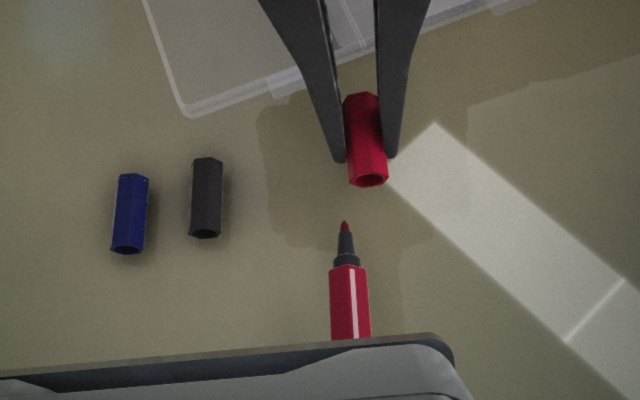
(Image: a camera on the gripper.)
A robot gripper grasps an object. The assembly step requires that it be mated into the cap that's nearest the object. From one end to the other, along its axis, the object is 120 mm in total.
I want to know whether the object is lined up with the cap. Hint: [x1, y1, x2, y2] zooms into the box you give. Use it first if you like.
[240, 150, 470, 380]
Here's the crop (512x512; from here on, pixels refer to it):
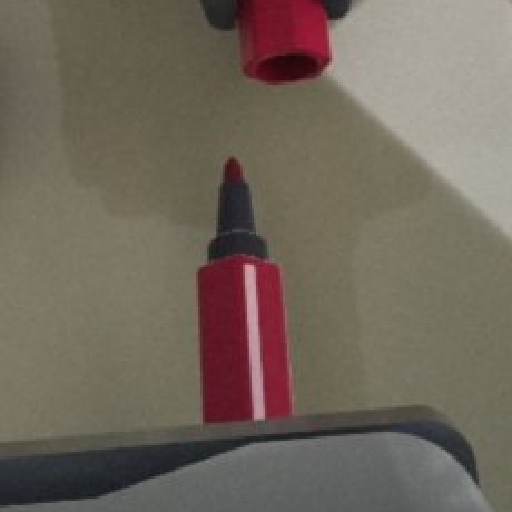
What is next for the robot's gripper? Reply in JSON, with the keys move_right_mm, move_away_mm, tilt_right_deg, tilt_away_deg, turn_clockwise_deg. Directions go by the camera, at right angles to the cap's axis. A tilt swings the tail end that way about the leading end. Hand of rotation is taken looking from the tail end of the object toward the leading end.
{"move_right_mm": 7.9, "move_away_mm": 4.2, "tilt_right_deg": 1, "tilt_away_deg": 16, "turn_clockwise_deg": 0}
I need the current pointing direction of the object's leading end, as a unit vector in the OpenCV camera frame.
[-0.03, -0.79, 0.62]
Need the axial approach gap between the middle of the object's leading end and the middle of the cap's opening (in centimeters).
1.30
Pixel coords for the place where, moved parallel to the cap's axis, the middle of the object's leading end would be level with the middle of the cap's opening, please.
[223, 60]
